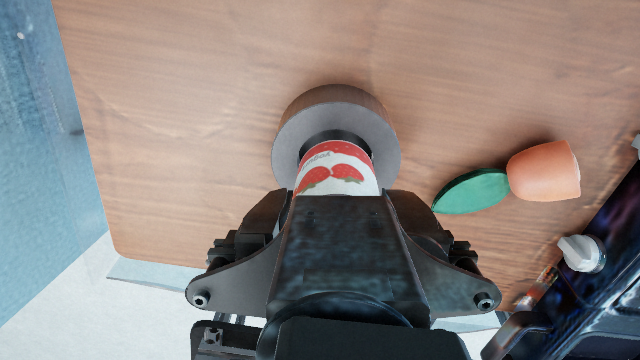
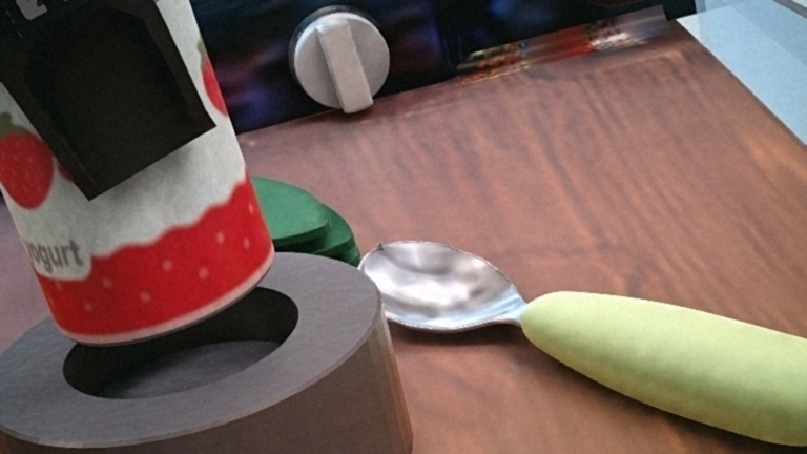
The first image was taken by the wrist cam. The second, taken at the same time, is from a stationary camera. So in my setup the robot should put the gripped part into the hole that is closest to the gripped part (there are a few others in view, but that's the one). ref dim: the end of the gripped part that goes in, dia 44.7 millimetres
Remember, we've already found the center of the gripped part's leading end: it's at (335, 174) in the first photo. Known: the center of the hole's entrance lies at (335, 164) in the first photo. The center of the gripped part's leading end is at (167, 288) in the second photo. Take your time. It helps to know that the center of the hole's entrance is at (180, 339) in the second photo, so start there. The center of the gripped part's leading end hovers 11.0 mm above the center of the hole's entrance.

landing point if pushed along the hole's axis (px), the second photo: (181, 338)
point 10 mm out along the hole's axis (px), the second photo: (168, 294)
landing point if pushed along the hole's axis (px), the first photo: (335, 164)
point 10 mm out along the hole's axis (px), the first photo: (335, 173)
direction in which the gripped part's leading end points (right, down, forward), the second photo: [0.28, 0.88, 0.38]
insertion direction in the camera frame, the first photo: [0.04, -0.56, 0.83]
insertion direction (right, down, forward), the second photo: [0.20, 0.91, 0.37]
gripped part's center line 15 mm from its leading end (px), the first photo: (335, 186)

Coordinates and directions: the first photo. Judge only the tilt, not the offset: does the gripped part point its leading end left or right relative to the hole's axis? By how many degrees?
0°

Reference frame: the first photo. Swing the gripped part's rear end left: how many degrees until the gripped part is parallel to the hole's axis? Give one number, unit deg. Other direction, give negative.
0
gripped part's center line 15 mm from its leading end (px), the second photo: (141, 221)

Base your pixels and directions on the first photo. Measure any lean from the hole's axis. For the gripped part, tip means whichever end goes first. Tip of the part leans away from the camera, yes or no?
Yes
